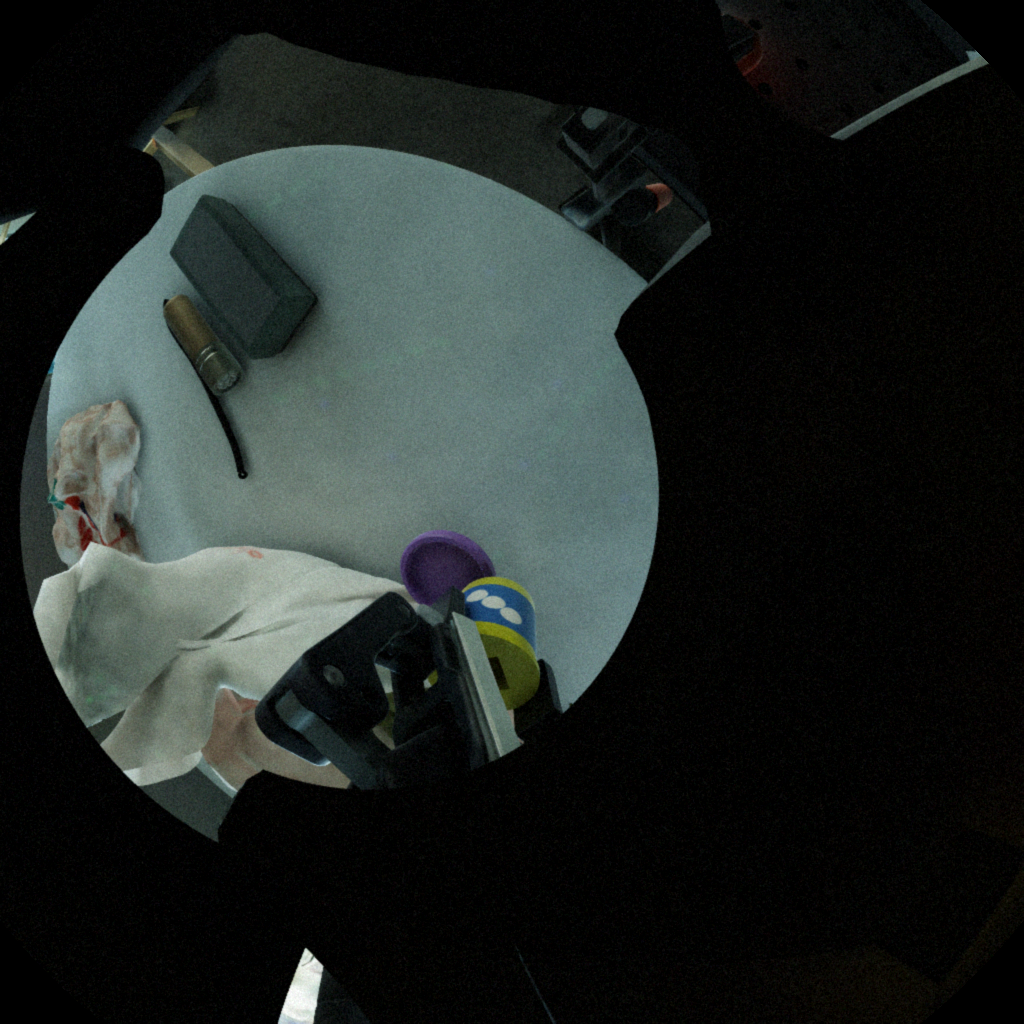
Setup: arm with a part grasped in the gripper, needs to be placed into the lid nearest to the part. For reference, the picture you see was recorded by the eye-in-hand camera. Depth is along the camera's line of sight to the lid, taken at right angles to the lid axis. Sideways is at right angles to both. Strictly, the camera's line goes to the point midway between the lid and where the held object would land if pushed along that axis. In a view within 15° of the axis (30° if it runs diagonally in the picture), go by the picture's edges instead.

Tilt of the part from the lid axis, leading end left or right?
Left
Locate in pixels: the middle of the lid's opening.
(444, 579)
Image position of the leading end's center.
(496, 607)
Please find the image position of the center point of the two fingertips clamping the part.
(488, 637)
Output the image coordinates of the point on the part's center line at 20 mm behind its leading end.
(491, 632)
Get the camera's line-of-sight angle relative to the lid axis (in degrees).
38
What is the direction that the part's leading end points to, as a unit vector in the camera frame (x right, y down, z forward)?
[0.09, -0.41, 0.91]
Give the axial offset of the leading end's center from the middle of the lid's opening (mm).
4.9
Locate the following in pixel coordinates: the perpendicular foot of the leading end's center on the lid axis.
(441, 584)
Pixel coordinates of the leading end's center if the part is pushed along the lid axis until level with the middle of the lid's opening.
(499, 601)
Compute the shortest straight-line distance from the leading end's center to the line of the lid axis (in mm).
29.7
